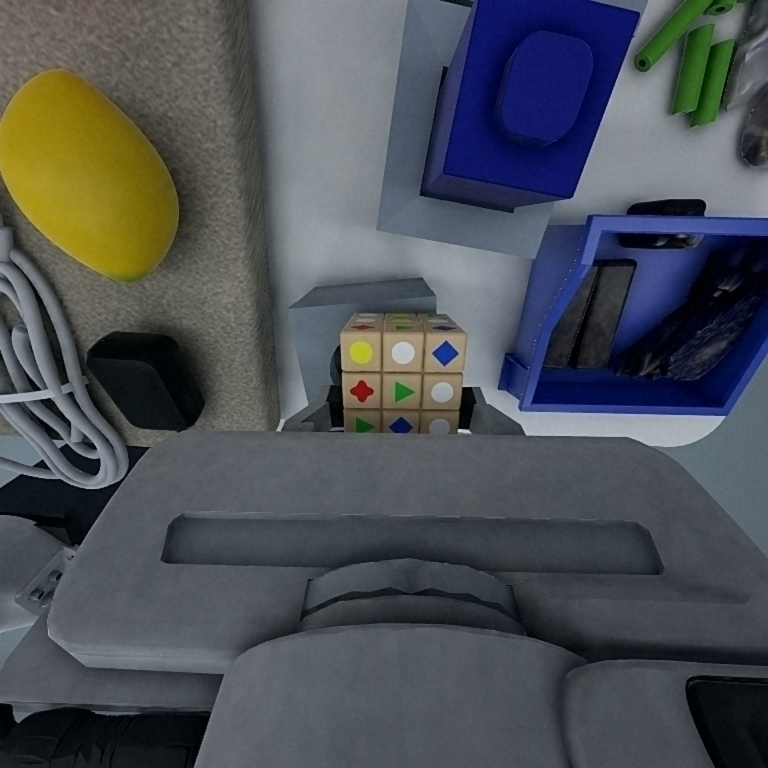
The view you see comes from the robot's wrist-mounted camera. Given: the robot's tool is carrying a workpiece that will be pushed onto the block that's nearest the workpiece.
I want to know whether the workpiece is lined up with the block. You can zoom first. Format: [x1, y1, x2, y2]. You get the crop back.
[180, 160, 620, 600]
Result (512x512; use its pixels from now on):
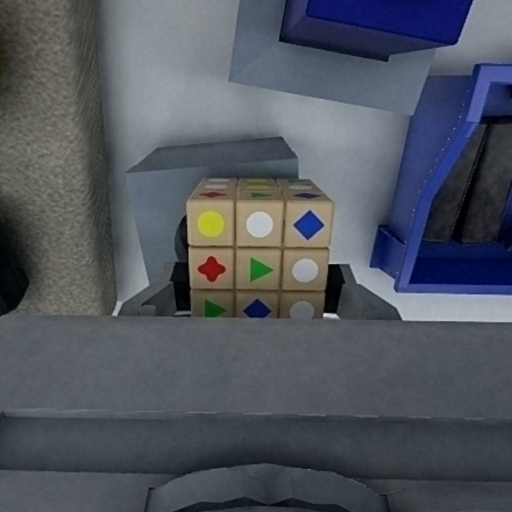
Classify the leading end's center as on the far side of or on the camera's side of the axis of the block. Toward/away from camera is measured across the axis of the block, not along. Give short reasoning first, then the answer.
Leading end at (255, 230), block at (219, 245)
Gap along the axis ≈ 4.2 mm
Pushed straight on, it lands at (254, 227)
Its miss has a component of 19.3 px towards the camera
Scale that way ≈ 1.62 px/mm
Offset = 19.3 / 1.62 = 11.9 mm
Answer: Camera's side
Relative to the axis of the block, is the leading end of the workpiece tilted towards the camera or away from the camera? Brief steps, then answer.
If it were straight, the workpiece would be seen about 22° from end-on
It's seen about 16° from end-on
Its tail end leans 22 - 16 = 6° towards the camera, so its leading end points away from the camera
Answer: Away
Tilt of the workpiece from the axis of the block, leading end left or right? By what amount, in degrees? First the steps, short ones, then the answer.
Leading end at (255, 230)
50 mm back along its center line: (257, 263)
If it were straight, that would be at (258, 273)
The difference has a component of 1.7 px left
At about 2.34 px/mm, that's 1.7 / 2.34 = 0.7 mm
Its tail end leans asin(0.7 / 50) = 1° that way, so its leading end points right
Answer: Right, 1°
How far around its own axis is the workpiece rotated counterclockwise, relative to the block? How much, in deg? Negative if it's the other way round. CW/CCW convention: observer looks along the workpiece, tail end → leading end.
-5
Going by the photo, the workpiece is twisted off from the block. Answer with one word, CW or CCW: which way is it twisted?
CW
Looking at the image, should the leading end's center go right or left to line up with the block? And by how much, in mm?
Left, 19.7 mm
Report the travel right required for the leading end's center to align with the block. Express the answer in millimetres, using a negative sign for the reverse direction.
-19.7
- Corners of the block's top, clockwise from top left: (123, 172), (299, 158), (300, 307), (155, 316)
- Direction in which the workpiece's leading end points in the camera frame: [0.02, -0.36, 0.93]
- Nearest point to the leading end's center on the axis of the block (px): (219, 248)
